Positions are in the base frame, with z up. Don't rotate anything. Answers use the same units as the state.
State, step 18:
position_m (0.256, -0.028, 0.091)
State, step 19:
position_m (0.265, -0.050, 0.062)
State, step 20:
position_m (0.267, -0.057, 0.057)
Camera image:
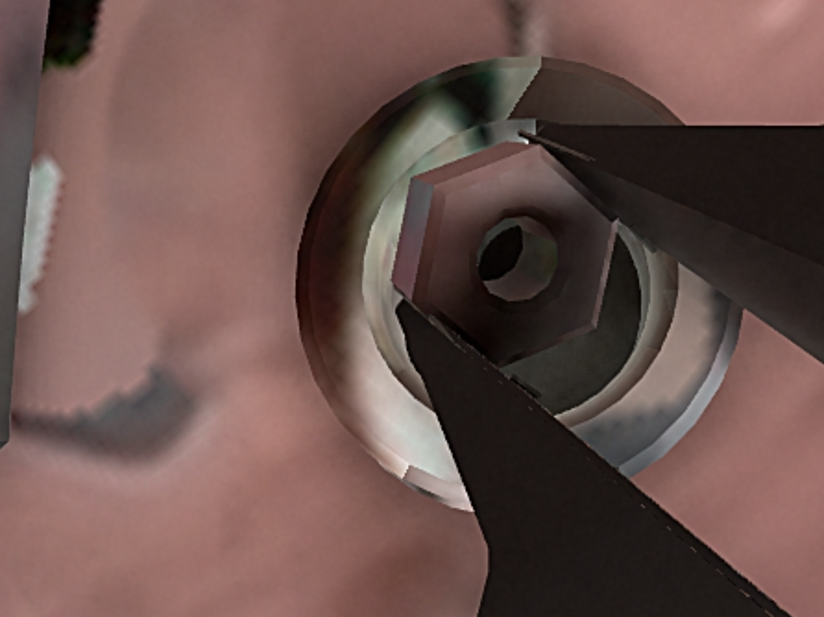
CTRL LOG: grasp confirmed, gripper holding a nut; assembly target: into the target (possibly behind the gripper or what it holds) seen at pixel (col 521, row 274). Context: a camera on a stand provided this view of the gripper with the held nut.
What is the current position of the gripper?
(0.267, -0.057, 0.057)
